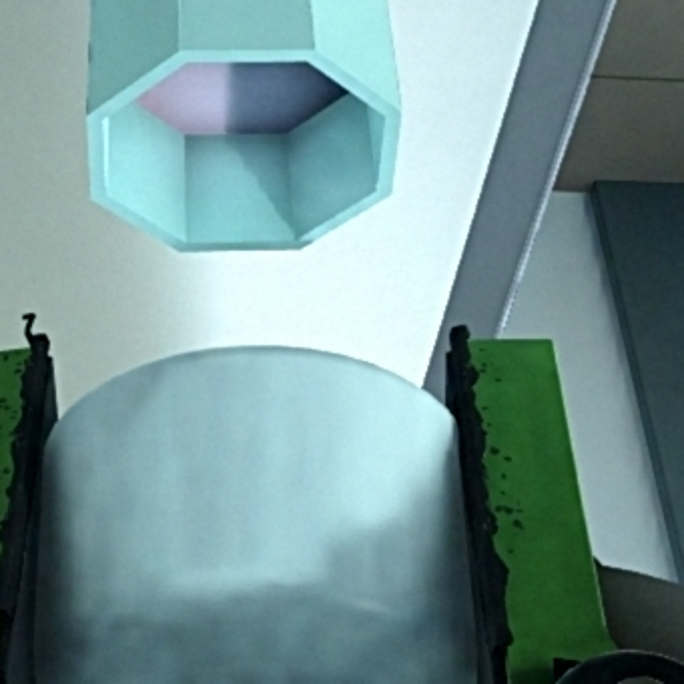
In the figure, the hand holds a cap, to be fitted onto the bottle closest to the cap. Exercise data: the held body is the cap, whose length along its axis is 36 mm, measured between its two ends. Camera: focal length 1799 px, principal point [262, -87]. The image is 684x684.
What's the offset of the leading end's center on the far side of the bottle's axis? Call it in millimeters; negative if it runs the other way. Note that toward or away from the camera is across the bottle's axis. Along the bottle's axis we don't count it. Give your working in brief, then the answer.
Leading end at [256, 457], bottle at [243, 156]
Gap along the axis ≈ 24.5 mm
Pushed straight on, it lands at [244, 218]
Its miss has a component of 62.4 px further from the camera
Scale that way ≈ 7.13 px/mm
Offset = 62.4 / 7.13 = 8.8 mm
Answer: 8.8
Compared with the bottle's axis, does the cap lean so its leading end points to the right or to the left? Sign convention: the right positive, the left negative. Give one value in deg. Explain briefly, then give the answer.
Leading end at [256, 457]
10 mm back along its center line: [256, 573]
If it were straight, that would be at [261, 573]
The difference has a component of 4.8 px to the left
At about 12.93 px/mm, that's 4.8 / 12.93 = 0.4 mm
Its rear end leans asin(0.4 / 10) = 2° that way, so its leading end points to the right
Answer: 2
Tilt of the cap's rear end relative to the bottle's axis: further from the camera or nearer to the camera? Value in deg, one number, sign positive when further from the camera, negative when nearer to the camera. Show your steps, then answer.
If it were straight, the cap would be seen about 59° from end-on
It's seen about 59° from end-on
Its rear end leans 59 - 59 = 0°
Answer: 0
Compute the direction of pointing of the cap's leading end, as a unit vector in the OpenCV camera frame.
[-0.01, -0.68, 0.74]
